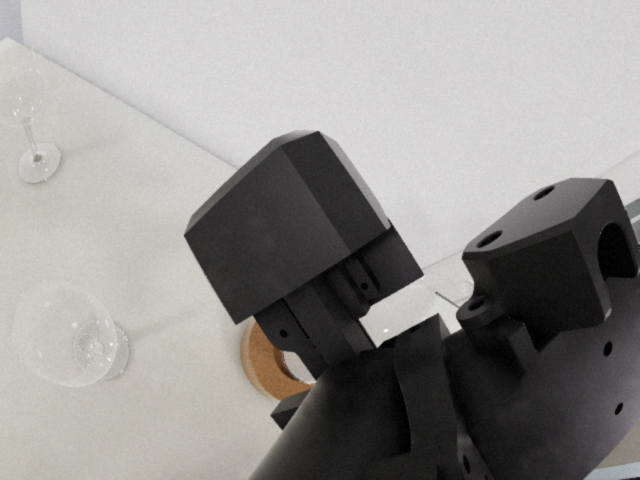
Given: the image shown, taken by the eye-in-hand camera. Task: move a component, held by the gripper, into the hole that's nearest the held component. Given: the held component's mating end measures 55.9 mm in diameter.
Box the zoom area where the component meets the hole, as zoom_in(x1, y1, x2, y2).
zoom_in(180, 140, 520, 480)
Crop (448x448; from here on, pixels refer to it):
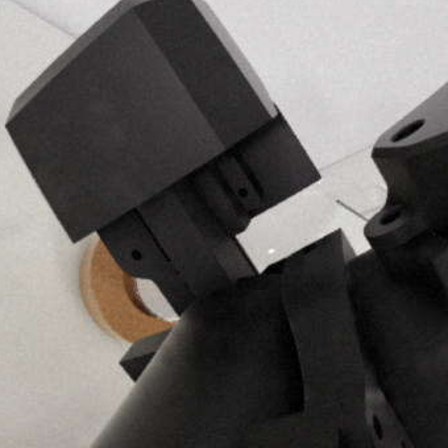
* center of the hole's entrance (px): (162, 277)
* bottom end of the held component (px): (172, 279)
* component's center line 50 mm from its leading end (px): (216, 270)
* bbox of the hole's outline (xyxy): [123, 236, 197, 318]
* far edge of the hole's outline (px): (196, 270)
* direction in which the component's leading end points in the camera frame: [-0.49, 0.40, 0.77]
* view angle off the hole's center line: 27.1°
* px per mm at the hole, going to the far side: 1.2
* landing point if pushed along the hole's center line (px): (153, 282)
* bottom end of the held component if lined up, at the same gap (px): (181, 273)
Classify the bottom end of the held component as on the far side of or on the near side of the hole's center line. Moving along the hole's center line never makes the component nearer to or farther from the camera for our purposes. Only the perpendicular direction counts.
near side
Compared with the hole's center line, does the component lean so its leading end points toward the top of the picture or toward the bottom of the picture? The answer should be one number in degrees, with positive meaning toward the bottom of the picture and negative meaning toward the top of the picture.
+0.4
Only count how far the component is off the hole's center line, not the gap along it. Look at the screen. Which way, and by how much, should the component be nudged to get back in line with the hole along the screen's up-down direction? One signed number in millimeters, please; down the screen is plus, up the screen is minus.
-3.0 mm
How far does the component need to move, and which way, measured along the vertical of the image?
3.0 mm toward the top
